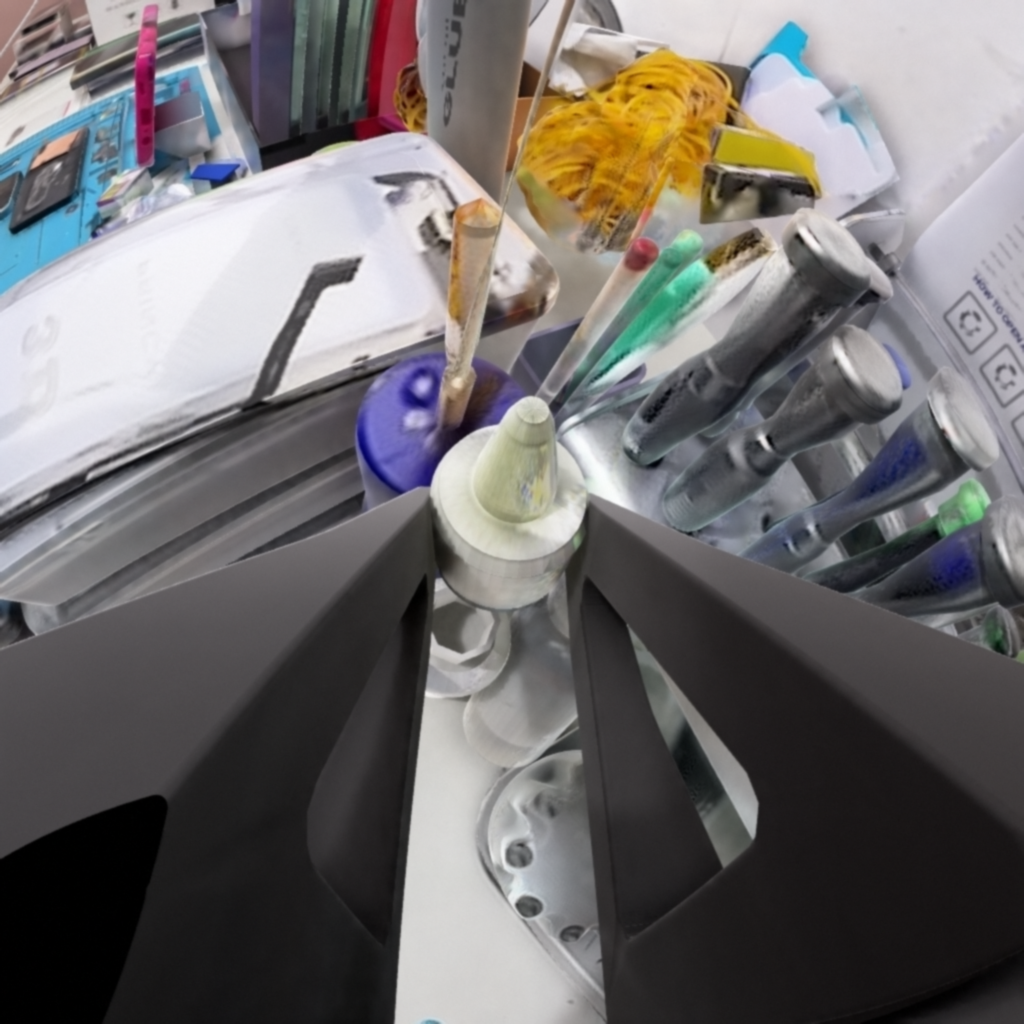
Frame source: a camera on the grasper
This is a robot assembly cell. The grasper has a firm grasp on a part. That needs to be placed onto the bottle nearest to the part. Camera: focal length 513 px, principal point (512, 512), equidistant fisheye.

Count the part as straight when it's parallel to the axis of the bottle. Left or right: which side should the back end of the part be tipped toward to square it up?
Right

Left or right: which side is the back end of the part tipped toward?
Left

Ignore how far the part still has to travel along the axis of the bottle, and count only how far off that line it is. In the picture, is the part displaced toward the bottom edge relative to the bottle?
No

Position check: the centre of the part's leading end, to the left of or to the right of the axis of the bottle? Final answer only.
Right

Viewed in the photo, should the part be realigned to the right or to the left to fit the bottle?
Left

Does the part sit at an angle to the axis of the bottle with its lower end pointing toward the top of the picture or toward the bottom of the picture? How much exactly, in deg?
Down, 6.7°

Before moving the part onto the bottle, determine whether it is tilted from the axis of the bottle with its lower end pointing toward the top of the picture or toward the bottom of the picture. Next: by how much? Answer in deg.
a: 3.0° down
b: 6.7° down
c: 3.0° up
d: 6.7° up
b

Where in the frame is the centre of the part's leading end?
(498, 548)

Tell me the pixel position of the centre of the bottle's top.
(460, 621)

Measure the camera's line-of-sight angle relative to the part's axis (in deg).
22.6°

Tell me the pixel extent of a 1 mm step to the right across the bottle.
4.4

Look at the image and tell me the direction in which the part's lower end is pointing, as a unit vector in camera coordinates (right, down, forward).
[-0.09, 0.44, 0.89]

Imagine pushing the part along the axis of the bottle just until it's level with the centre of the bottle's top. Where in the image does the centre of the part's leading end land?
(476, 586)
